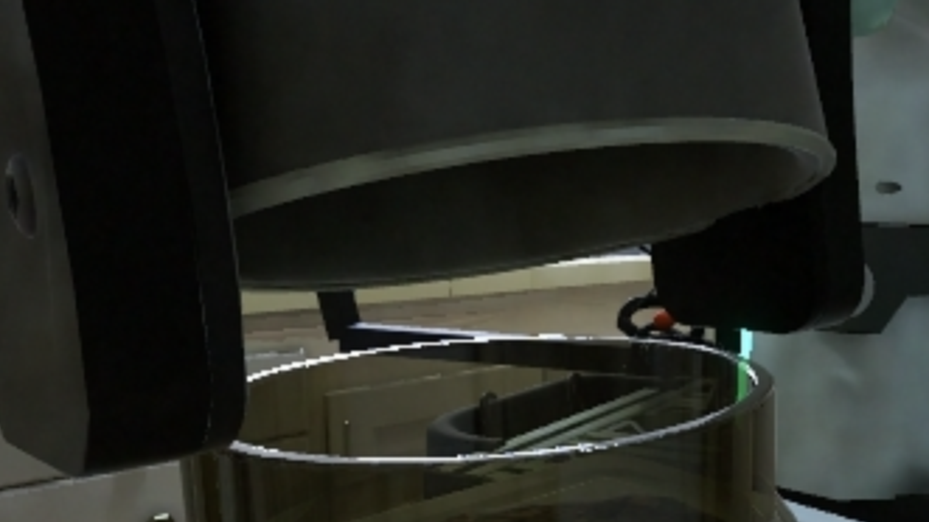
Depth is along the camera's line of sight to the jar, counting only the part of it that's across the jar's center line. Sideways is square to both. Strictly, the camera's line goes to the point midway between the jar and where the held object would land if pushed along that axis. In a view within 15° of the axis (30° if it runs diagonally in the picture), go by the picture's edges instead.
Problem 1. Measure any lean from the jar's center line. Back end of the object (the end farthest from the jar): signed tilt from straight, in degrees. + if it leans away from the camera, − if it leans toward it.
14°

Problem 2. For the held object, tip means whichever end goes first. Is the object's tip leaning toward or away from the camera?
It's leaning toward the camera.

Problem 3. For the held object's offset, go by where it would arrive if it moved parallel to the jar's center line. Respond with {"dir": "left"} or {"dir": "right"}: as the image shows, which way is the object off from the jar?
{"dir": "right"}

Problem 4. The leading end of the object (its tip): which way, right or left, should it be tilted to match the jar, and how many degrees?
Left, 9°
